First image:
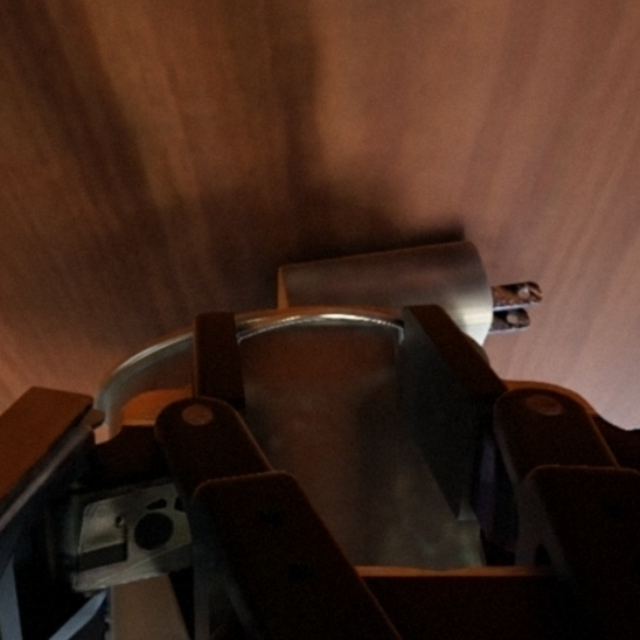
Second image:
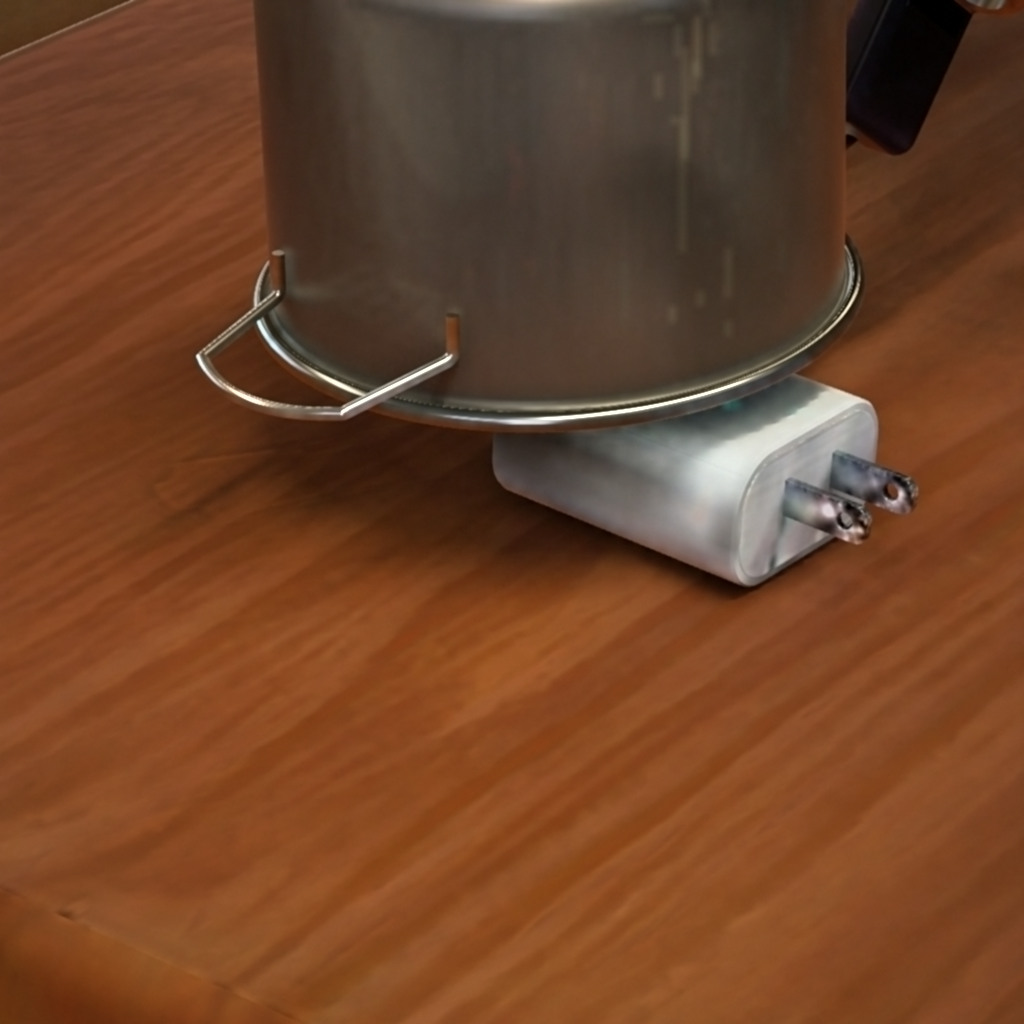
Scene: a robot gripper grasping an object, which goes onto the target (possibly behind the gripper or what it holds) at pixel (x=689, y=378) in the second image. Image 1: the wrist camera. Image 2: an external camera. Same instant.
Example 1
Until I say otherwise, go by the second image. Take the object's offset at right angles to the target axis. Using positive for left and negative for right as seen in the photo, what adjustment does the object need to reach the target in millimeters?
-21.4 mm

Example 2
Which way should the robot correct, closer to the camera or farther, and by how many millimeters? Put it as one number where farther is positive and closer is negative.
-15.2 mm

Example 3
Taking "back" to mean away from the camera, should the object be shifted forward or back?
forward

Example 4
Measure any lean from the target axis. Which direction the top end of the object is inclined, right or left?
It is inclined to the left.
